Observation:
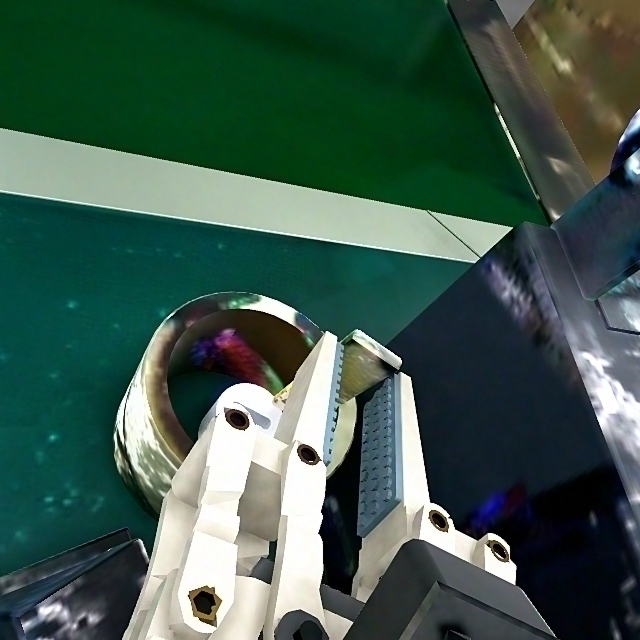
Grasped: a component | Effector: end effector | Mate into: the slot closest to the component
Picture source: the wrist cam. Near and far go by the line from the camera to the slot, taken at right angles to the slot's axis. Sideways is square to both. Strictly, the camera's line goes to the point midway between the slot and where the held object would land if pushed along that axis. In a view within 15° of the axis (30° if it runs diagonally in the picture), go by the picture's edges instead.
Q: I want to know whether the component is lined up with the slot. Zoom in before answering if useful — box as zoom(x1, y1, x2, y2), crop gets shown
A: zoom(180, 300, 390, 510)
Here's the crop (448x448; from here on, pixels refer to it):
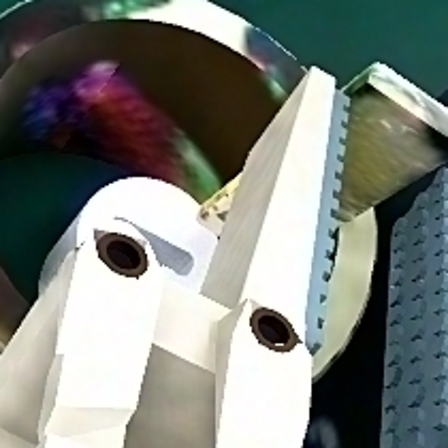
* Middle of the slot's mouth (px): (150, 246)
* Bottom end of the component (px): (236, 237)
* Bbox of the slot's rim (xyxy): [107, 216, 193, 276]
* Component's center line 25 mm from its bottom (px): (282, 204)
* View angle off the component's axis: 25 degrees
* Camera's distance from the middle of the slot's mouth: 28.0 cm
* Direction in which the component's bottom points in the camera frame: [-0.39, 0.38, 0.84]
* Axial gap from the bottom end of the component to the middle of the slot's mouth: 20.0 mm
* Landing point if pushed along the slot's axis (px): (198, 274)
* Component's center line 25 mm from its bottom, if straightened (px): (288, 185)
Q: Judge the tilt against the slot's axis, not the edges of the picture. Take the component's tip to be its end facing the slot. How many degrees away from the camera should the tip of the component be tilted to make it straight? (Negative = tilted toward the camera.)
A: -9°
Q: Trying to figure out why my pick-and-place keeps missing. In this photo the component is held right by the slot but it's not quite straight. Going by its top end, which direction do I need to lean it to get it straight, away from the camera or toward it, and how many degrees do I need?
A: Away from the camera, 9°
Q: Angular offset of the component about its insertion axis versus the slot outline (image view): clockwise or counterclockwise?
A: clockwise
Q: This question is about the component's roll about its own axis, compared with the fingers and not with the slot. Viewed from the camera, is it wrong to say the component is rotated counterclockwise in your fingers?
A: Yes
